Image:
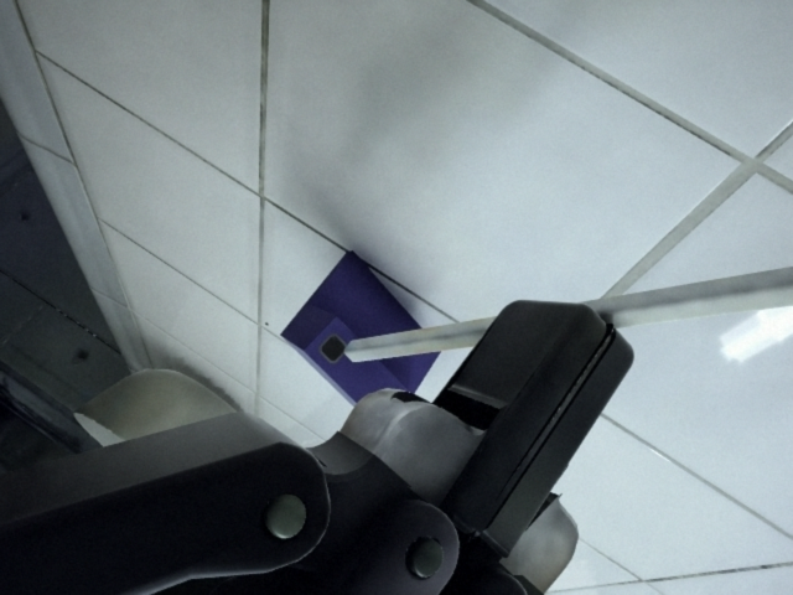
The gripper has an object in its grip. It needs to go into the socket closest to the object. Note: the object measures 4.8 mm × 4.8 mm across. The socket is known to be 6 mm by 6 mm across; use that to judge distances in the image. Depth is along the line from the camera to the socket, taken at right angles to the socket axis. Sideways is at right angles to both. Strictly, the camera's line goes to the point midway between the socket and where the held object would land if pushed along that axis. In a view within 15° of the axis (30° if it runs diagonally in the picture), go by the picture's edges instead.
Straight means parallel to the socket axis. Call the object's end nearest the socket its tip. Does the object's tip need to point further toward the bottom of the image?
No

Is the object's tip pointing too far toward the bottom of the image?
Yes

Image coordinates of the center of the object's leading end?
[353, 351]

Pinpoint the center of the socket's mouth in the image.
[333, 348]

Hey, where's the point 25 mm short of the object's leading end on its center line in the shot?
[403, 343]

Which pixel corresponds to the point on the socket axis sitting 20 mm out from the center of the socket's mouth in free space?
[358, 362]

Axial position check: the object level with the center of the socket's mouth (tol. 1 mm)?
no

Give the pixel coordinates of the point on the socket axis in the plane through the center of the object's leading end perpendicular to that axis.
[353, 359]

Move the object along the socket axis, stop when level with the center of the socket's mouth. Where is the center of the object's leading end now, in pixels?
[334, 340]
